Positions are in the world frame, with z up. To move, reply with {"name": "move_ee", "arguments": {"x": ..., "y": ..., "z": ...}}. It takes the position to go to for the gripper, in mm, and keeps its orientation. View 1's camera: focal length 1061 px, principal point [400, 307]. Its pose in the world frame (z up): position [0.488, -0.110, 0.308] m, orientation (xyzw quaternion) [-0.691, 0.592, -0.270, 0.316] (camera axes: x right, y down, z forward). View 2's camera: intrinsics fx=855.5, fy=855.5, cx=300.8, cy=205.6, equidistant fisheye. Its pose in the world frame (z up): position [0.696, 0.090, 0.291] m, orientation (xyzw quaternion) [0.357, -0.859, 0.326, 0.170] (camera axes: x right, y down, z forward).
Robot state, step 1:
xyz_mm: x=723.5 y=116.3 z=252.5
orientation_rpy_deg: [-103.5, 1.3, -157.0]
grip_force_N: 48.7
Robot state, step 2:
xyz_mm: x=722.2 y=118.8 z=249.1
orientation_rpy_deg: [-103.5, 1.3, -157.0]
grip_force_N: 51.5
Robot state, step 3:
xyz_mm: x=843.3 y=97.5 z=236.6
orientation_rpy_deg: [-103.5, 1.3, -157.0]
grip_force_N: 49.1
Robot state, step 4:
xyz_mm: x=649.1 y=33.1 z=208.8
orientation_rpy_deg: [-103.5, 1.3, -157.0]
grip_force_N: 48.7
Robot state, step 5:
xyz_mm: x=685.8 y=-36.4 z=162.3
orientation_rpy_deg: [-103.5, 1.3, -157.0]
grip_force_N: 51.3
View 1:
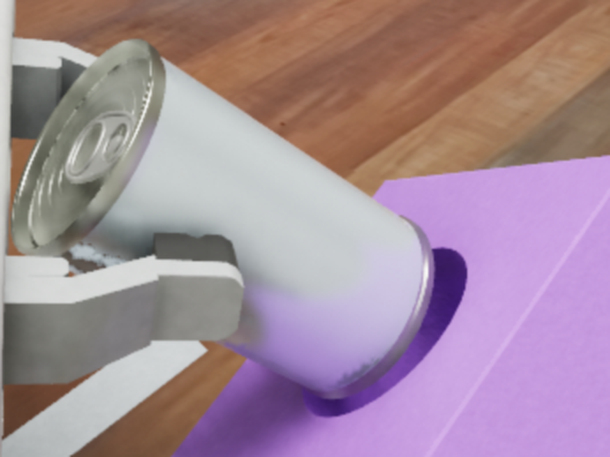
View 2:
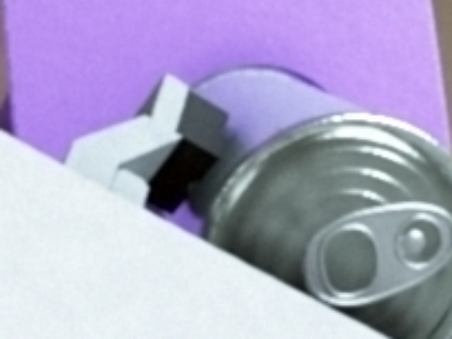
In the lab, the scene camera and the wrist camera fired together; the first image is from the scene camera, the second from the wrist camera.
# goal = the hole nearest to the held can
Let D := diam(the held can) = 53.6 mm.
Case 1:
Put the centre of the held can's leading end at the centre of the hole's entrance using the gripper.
{"name": "move_ee", "arguments": {"x": 683.4, "y": -42.3, "z": 157.0}}
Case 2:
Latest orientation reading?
[-103.5, 1.3, -157.0]
